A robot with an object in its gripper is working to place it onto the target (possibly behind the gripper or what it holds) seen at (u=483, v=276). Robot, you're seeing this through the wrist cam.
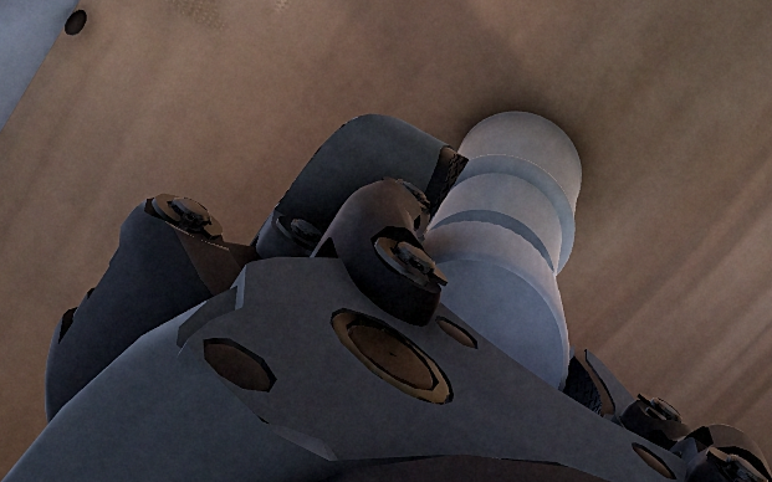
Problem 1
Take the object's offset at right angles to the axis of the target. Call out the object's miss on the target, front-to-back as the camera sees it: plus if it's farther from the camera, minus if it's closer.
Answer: -2.2 mm
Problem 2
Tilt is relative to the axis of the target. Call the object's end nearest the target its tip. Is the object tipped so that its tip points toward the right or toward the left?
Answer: Its tip points toward the left.
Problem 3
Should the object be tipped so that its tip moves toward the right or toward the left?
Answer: Its tip should move toward the right.
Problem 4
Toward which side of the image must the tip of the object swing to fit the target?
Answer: Right
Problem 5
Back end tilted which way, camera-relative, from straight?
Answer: Toward the camera.
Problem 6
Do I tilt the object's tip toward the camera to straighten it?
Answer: Yes.
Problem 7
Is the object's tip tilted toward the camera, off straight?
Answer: No.
